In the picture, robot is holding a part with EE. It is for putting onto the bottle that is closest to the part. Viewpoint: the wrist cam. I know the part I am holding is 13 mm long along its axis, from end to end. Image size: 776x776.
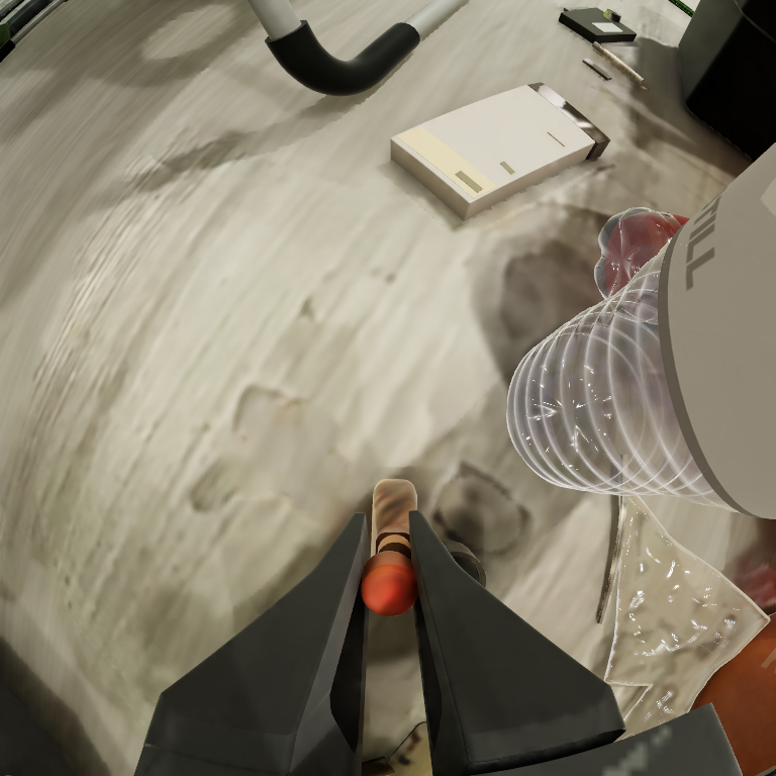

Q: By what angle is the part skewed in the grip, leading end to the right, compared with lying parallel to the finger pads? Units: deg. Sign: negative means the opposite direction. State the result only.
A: -1

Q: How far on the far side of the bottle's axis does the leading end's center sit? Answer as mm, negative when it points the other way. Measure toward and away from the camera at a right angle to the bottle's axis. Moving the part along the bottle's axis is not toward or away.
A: 1.9
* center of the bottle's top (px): (395, 559)
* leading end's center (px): (389, 574)
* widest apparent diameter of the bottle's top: 37 px
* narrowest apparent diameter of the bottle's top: 34 px
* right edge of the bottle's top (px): (413, 559)
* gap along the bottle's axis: 6.8 mm
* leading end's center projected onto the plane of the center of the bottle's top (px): (389, 566)
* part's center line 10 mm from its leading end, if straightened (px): (388, 588)
